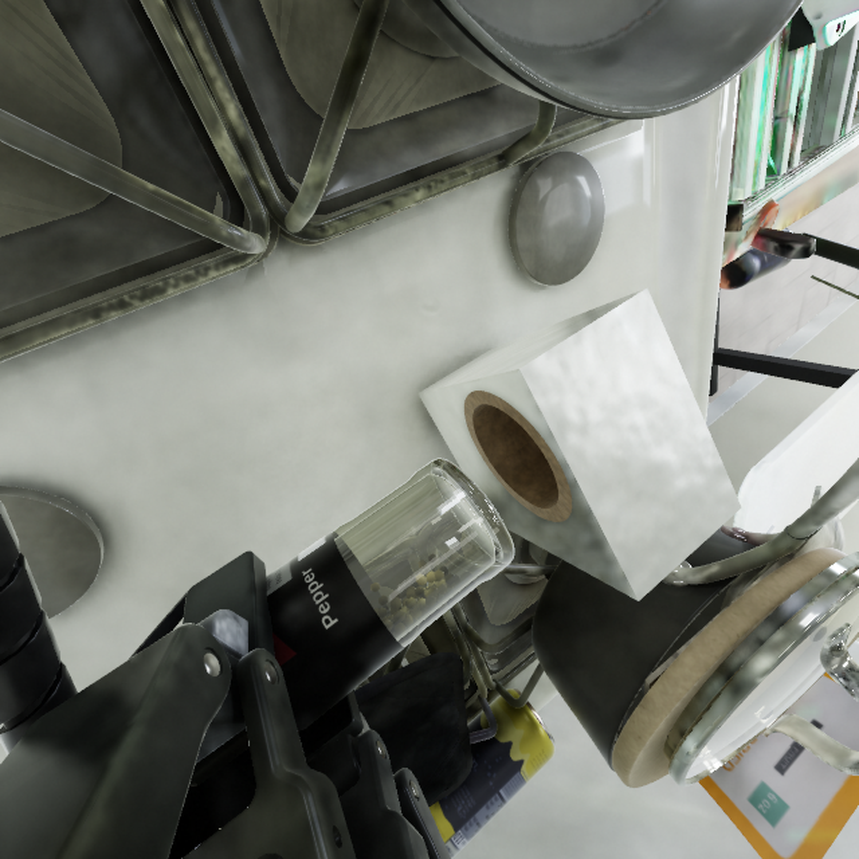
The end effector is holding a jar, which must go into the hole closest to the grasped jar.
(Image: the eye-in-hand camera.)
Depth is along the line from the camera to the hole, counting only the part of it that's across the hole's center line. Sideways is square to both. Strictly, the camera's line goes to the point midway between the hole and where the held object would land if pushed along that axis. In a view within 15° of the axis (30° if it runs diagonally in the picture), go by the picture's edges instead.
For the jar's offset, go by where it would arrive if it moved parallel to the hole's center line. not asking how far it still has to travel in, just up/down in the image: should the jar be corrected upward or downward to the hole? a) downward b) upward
b

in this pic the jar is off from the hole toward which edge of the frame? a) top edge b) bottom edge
b

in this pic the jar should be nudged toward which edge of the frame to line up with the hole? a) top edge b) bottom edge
a

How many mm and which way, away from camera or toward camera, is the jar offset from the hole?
5.1 mm toward the camera.

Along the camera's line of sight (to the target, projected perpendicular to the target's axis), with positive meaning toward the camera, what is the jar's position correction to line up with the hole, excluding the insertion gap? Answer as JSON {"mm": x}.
{"mm": -5.1}

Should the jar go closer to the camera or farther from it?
Farther
